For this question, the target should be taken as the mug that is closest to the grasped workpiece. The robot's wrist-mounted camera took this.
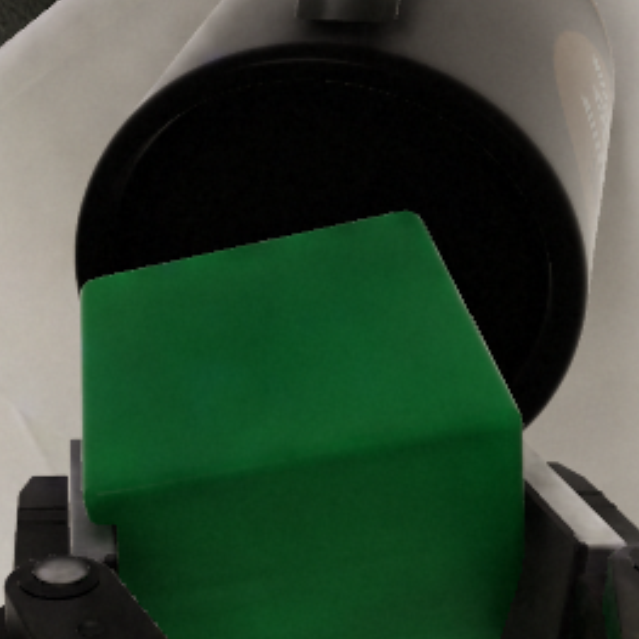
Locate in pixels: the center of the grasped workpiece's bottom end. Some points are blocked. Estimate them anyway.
x=266, y=375
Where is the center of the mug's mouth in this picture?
x=305, y=304
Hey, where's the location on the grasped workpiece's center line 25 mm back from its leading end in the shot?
x=291, y=478
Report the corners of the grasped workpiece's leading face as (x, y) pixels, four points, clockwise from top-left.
x=77, y=277, x=417, y=202, x=435, y=462, x=144, y=515
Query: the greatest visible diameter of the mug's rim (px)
465
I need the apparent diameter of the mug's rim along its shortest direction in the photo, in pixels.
396
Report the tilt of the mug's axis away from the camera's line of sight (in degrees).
32
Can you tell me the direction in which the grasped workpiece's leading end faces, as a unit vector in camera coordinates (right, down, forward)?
[0.02, -0.62, 0.79]
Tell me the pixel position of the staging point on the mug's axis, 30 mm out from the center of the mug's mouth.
x=262, y=402
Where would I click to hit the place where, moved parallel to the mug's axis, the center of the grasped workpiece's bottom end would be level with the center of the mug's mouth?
x=297, y=306
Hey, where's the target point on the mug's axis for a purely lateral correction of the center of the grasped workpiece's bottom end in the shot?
x=275, y=373
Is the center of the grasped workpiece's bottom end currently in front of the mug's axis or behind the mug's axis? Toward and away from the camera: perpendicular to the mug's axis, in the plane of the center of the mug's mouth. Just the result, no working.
behind
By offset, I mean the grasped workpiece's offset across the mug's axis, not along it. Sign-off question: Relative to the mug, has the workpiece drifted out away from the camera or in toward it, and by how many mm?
Out away from the camera, 1 mm
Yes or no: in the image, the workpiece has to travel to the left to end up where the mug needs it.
No
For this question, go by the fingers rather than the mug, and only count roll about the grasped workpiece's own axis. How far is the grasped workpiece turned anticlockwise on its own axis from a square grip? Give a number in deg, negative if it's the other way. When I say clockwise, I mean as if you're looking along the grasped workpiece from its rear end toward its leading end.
12
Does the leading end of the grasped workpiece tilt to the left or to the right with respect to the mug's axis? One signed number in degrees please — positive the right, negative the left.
-21
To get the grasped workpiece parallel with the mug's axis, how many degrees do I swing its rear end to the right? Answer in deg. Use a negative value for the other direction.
-21
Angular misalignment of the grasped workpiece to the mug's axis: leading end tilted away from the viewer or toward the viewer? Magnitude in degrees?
5° away
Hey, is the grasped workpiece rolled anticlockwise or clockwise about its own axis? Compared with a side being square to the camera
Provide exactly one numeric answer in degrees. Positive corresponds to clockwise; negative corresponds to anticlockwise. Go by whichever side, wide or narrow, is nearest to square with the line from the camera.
3
